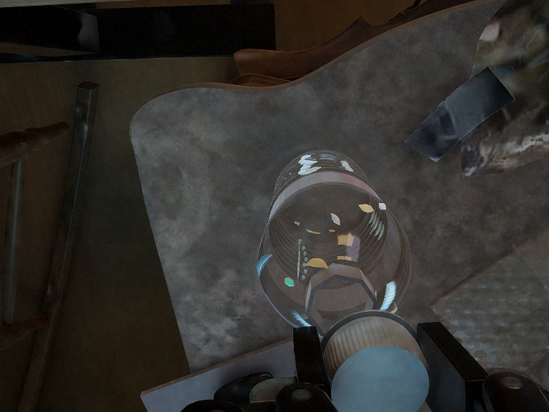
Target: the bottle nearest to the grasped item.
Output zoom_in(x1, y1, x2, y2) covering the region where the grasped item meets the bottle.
zoom_in(260, 212, 460, 412)
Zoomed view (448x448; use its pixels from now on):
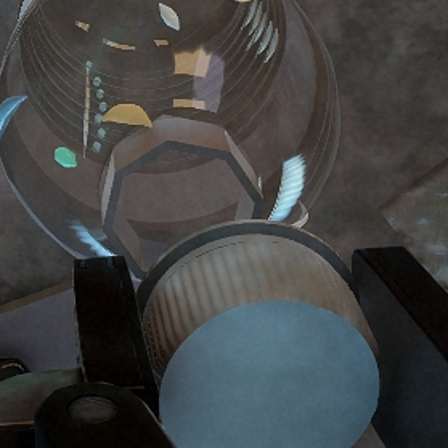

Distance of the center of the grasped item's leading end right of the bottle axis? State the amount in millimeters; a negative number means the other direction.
5.3

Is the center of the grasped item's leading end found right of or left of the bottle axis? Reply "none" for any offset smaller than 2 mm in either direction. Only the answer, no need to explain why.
Right

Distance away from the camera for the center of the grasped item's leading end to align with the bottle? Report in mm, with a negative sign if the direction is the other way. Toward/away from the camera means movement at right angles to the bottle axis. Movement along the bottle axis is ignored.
-6.3

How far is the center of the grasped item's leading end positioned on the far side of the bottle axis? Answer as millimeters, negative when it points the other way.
6.3

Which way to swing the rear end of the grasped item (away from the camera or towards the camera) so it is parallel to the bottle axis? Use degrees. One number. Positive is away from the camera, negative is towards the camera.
-7

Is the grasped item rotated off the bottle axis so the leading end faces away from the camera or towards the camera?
Towards

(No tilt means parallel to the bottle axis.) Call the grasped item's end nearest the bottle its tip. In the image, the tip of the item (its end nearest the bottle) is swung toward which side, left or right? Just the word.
left

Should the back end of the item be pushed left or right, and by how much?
Left, 3°
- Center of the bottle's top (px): [183, 216]
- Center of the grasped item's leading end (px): [244, 319]
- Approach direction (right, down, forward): [0.05, -0.22, 0.97]
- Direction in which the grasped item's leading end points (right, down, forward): [-0.03, -0.33, 0.94]
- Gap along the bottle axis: 22.3 mm
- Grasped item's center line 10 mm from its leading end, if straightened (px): [253, 358]
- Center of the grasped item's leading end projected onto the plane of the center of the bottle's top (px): [226, 247]
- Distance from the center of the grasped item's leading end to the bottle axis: 8.2 mm
